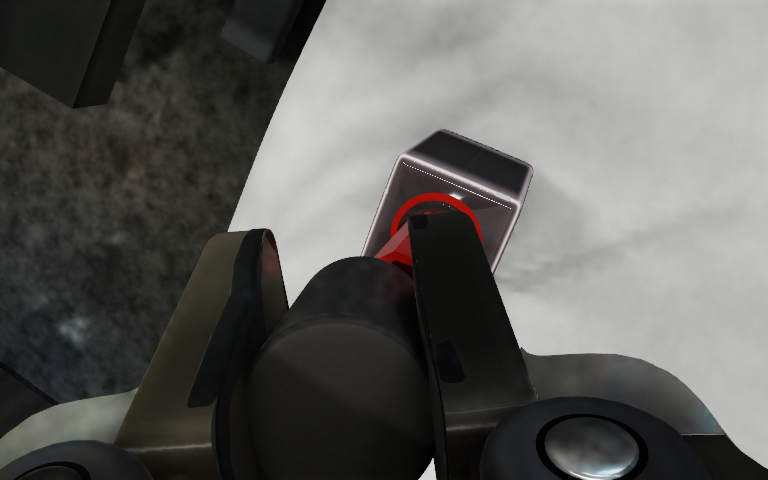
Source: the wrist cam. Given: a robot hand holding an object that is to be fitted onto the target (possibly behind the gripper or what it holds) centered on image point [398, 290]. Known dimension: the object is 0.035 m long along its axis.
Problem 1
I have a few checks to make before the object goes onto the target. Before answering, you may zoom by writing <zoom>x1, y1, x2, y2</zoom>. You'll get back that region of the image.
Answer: <zoom>170, 40, 610, 480</zoom>
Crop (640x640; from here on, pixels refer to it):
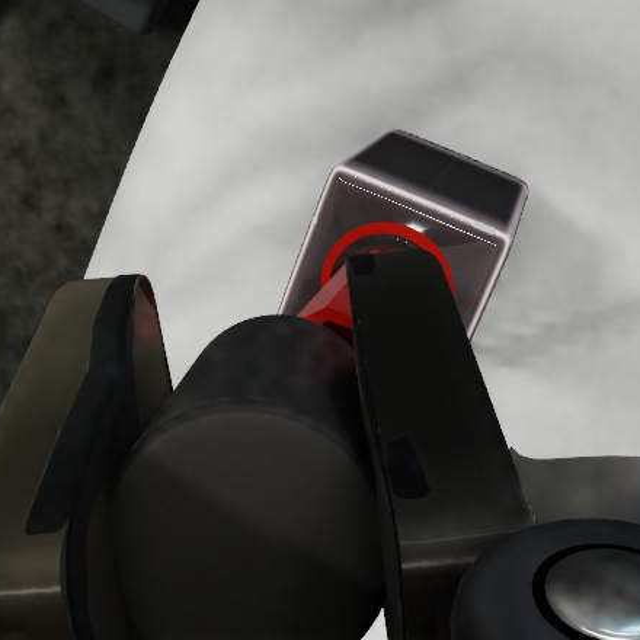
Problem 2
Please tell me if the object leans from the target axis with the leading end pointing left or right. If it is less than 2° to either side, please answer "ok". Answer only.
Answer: Left
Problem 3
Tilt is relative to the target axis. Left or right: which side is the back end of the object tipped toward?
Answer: Right
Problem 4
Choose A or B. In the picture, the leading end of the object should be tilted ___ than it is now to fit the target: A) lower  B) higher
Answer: B
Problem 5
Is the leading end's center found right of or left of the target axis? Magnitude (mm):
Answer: 0.2 mm right
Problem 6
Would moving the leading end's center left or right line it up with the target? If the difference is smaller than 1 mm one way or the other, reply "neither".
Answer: neither
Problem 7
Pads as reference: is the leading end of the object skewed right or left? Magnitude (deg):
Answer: 2° right
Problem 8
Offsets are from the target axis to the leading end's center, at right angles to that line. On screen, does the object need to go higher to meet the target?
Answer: No
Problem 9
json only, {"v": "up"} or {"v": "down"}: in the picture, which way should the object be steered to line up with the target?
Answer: {"v": "down"}
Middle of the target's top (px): (331, 364)
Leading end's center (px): (278, 409)
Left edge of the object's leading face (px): (182, 405)
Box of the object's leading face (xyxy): [183, 314, 374, 502]
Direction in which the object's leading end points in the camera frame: [0.02, -0.12, 0.99]
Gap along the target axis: 22.8 mm
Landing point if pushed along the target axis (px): (334, 332)
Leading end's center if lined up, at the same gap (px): (276, 447)
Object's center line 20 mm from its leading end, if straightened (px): (205, 512)
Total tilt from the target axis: 15°
